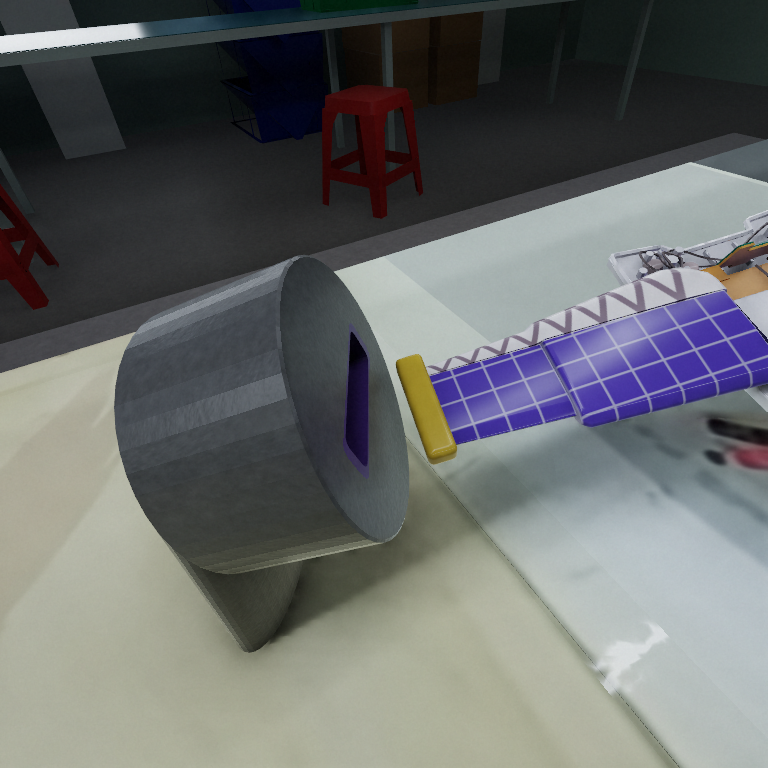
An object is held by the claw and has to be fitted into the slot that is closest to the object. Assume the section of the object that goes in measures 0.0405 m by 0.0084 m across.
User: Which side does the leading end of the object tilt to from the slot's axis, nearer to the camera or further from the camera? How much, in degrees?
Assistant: nearer, 18°

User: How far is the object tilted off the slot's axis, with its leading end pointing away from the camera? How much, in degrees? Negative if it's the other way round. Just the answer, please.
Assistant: -18

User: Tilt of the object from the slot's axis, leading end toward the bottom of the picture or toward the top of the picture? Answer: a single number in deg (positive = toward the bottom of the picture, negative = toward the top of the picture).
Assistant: 1

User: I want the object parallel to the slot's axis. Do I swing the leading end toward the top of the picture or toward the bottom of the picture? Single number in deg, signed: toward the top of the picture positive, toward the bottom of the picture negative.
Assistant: 1

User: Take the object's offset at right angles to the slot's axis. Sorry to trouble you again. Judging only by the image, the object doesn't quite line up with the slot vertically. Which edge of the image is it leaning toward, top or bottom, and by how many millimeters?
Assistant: Bottom, 10 mm

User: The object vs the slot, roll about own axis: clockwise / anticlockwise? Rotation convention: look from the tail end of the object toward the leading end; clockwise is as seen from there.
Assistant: anticlockwise

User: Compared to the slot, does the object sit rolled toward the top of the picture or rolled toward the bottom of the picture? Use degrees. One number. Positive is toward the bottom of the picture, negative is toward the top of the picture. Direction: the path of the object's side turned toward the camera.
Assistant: 15

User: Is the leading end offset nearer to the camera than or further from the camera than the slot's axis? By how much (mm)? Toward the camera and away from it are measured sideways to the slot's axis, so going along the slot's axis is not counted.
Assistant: further, 27 mm
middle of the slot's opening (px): (358, 393)
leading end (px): (411, 411)
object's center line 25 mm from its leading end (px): (479, 389)
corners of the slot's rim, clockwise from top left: (350, 328), (368, 356), (367, 470), (345, 443)
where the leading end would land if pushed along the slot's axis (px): (391, 416)
